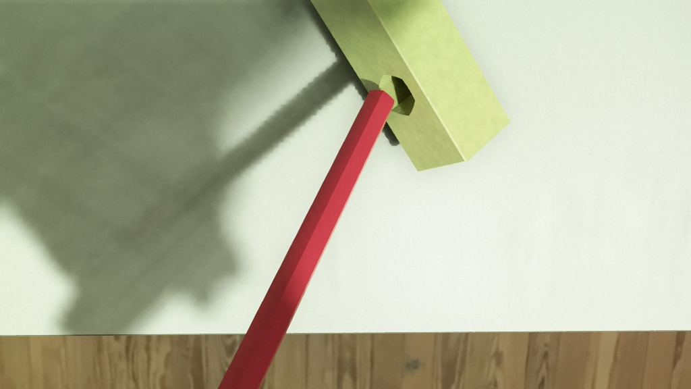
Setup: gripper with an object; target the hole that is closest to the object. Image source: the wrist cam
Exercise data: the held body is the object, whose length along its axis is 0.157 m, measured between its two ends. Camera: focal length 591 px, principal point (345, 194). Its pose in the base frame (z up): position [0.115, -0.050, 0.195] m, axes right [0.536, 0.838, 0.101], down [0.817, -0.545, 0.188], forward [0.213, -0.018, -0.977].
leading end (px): (380, 100)
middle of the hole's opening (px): (396, 95)
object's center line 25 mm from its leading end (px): (347, 167)
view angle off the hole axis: 54°
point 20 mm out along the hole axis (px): (346, 132)
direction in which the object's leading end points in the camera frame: [0.38, -0.79, 0.49]
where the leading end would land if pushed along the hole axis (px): (388, 94)
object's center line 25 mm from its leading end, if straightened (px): (317, 147)
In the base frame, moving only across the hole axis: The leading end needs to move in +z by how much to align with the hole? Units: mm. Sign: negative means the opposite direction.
+2.8
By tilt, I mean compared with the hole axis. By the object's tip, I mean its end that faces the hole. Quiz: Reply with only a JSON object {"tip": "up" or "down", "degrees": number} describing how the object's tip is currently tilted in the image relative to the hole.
{"tip": "up", "degrees": 21}
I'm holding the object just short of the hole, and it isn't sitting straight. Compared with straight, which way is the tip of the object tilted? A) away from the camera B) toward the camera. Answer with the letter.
A
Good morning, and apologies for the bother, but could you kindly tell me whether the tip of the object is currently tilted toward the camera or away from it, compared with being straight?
Away
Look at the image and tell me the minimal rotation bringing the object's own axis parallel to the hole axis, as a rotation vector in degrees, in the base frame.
[10, -9, -18]
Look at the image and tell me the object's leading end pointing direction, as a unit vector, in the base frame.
[-0.34, 0.74, -0.59]
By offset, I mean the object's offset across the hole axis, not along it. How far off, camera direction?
2.9 mm too far from the camera.
